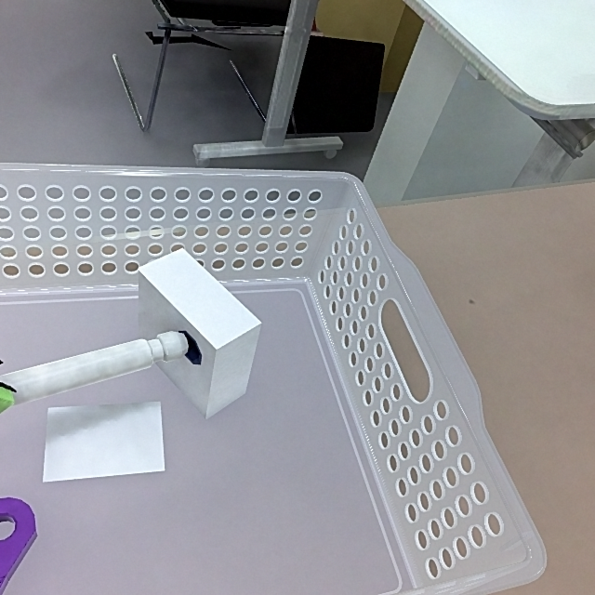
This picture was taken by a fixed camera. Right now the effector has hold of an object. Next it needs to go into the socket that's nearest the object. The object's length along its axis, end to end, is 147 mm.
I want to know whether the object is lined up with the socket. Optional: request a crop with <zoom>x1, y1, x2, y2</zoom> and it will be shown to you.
<zoom>100, 280, 230, 410</zoom>
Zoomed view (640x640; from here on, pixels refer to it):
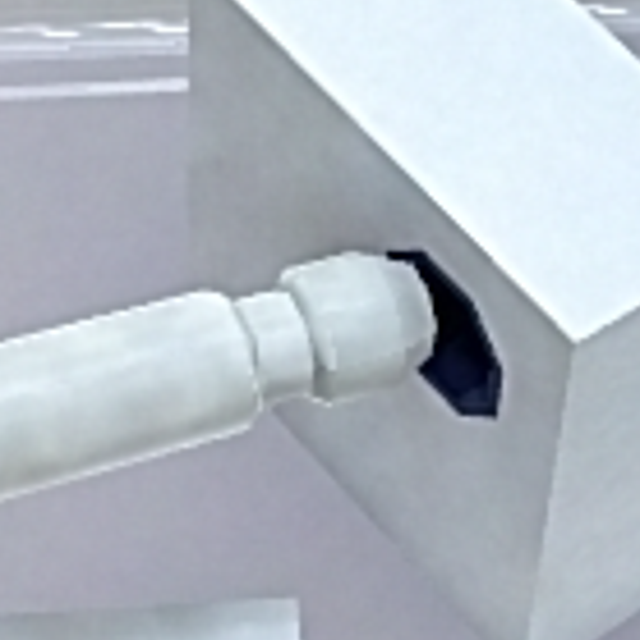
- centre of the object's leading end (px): (417, 307)
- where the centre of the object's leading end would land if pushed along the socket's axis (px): (433, 298)
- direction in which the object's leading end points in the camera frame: [0.83, -0.21, 0.52]
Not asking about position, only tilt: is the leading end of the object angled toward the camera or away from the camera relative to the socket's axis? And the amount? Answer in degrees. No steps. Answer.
4° toward
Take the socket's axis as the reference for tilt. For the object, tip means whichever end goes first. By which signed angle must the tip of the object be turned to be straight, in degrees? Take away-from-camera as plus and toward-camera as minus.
+4°
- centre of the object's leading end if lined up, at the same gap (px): (425, 343)
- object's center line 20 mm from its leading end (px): (200, 366)
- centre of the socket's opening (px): (441, 334)
